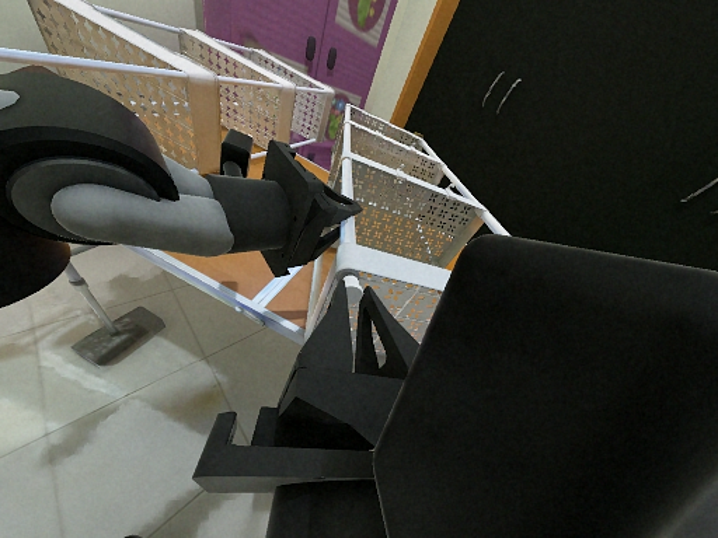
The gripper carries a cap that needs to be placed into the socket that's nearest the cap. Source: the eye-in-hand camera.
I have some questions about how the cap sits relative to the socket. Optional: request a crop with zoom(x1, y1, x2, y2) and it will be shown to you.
zoom(280, 210, 430, 360)
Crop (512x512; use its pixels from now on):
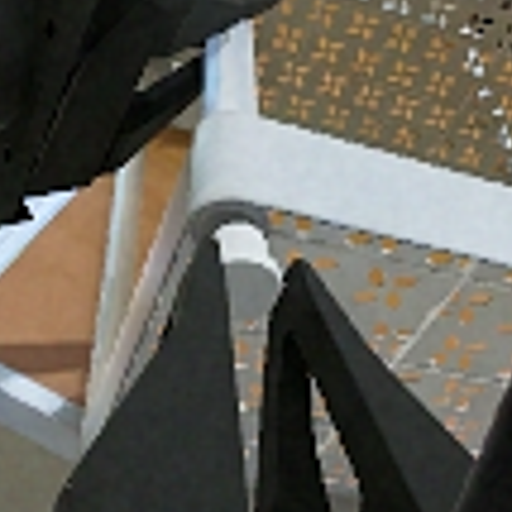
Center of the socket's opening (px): (229, 231)
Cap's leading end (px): (237, 243)
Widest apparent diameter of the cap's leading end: 57 px
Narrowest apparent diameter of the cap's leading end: 43 px
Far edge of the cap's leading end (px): (237, 264)
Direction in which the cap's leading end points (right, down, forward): [-0.05, -0.60, 0.80]
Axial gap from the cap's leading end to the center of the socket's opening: 3.3 mm
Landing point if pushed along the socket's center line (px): (237, 232)
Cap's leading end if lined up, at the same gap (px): (229, 241)
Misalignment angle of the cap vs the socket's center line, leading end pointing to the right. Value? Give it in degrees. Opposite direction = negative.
-1
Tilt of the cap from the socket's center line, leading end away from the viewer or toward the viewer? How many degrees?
Away, 7 deg
